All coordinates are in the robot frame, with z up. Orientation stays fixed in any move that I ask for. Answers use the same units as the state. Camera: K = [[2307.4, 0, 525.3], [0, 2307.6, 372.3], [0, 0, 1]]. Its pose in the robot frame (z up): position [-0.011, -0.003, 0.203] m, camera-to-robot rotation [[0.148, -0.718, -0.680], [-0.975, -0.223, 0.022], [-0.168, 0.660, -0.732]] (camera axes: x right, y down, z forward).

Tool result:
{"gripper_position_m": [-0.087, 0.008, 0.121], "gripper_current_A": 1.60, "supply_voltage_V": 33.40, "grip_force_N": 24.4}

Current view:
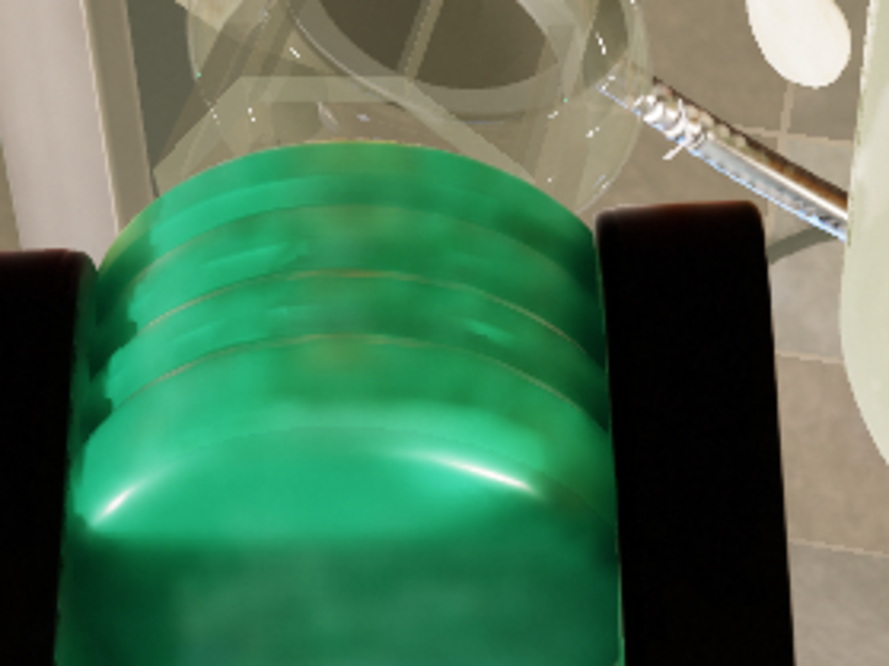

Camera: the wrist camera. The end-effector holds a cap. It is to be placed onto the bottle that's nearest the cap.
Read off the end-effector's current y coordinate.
0.008 m

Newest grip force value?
24.4 N
